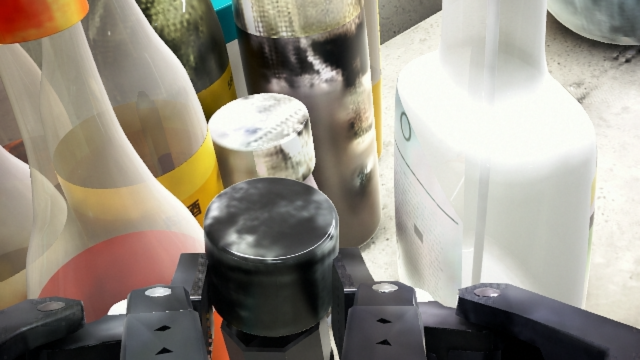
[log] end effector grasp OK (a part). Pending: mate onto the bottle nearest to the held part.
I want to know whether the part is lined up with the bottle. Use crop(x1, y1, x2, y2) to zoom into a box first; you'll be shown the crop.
crop(180, 150, 390, 360)
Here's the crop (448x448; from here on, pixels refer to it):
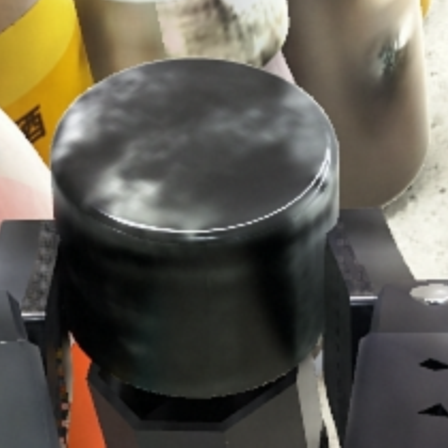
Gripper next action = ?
Tilt the part's tail end 7° to the left, pivoting on its bottom. Shift the part 1.5 mm to the left. Then slide it straight on.
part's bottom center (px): (198, 293)
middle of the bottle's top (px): (197, 346)
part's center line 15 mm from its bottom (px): (195, 202)
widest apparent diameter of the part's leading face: 272 px
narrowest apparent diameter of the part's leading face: 196 px
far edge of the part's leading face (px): (178, 202)
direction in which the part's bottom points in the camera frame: [-0.01, 0.80, 0.60]
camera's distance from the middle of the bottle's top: 19.6 cm
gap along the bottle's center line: 8.7 mm
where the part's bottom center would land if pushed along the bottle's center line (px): (209, 341)
